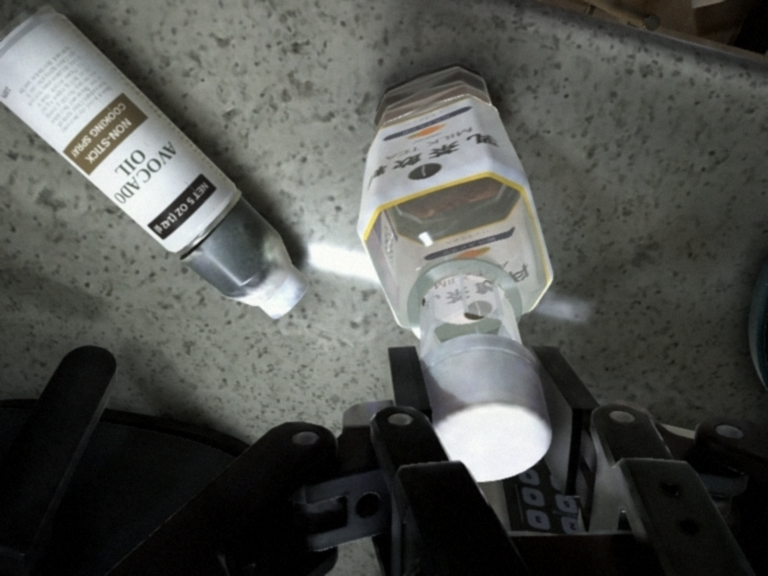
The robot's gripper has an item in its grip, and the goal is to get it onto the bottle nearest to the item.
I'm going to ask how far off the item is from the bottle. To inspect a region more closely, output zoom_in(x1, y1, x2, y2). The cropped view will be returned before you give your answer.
zoom_in(350, 240, 560, 450)
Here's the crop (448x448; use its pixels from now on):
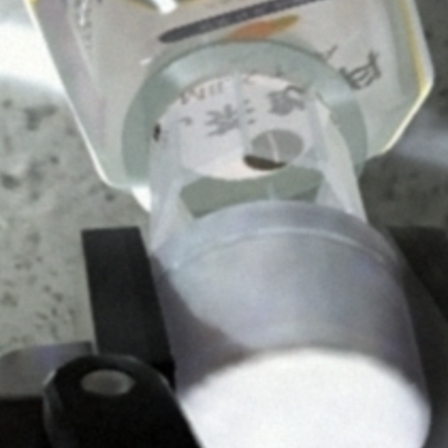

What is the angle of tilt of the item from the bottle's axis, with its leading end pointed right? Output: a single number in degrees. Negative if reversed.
-1

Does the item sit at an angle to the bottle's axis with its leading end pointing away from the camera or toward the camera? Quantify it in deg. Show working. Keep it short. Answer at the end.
If it were straight, the item would be seen about 38° from end-on
It's seen about 50° from end-on
Its tail end leans 50 - 38 = 12° away from the camera, so its leading end points toward the camera
Answer: toward, 12°

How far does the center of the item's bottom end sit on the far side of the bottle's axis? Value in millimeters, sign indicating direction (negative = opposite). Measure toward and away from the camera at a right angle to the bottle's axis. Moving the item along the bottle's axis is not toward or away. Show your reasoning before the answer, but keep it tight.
Leading end at [266, 288], bottle at [257, 236]
Gap along the axis ≈ 6.2 mm
Pushed straight on, it lands at [261, 258]
Its miss has a component of 22.2 px away from the camera
Scale that way ≈ 6.54 px/mm
Offset = 22.2 / 6.54 = 3.4 mm
Answer: 3.4

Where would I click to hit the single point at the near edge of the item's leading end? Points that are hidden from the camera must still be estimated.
[253, 198]

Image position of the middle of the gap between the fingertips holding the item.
[255, 298]

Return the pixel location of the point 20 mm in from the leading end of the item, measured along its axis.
[289, 428]

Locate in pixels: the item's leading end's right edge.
[399, 269]

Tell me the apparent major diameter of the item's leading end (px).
265 px

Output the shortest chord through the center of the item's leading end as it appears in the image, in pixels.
168 px

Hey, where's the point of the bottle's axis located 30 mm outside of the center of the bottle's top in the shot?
[282, 403]

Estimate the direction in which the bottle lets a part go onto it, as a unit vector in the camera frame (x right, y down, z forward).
[0.03, -0.50, 0.87]
